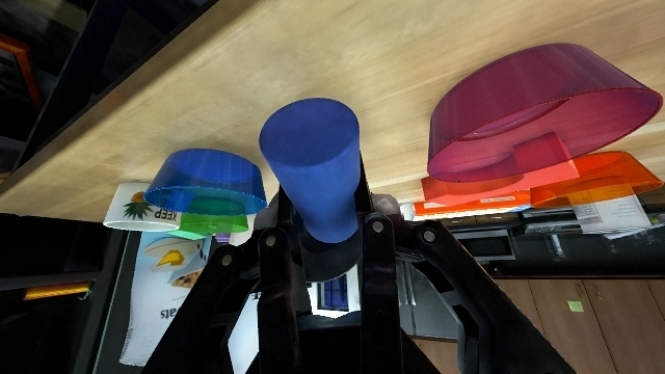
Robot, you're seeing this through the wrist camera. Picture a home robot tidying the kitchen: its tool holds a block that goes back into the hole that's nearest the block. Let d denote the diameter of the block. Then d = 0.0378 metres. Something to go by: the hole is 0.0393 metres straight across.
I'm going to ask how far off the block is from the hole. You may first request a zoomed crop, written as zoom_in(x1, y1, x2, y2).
zoom_in(200, 110, 420, 330)
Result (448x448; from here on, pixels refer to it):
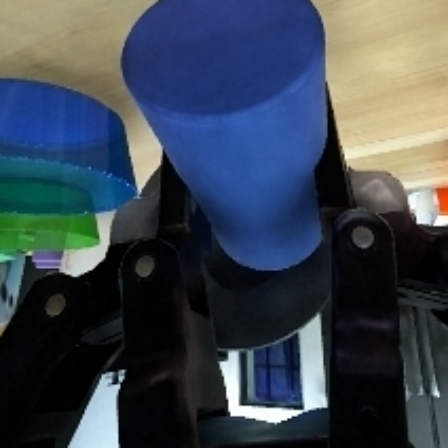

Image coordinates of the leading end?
[270, 215]

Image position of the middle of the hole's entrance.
[236, 231]

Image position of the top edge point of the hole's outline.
[237, 176]

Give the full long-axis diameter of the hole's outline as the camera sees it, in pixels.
116 px

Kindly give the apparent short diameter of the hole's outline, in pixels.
112 px

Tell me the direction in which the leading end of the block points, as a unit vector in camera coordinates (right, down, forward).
[0.12, 0.54, 0.84]

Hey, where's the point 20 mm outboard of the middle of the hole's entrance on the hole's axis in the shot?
[227, 219]

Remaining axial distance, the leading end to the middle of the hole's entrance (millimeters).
Can't tell exactly when looking along the axis: probably 0 to 13 mm. A look from the side would settle it.

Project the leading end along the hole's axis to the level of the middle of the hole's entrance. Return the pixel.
[272, 219]

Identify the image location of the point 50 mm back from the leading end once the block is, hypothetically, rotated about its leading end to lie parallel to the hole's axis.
[257, 168]

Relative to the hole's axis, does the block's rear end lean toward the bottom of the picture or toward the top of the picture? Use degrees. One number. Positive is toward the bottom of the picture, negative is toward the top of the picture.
-13.1

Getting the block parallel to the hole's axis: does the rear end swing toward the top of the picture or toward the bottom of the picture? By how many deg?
down, 13.1 degrees

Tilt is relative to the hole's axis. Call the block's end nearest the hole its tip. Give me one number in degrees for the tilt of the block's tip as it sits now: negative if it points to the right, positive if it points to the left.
-3.6°

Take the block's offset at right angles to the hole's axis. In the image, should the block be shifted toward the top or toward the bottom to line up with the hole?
Toward the bottom
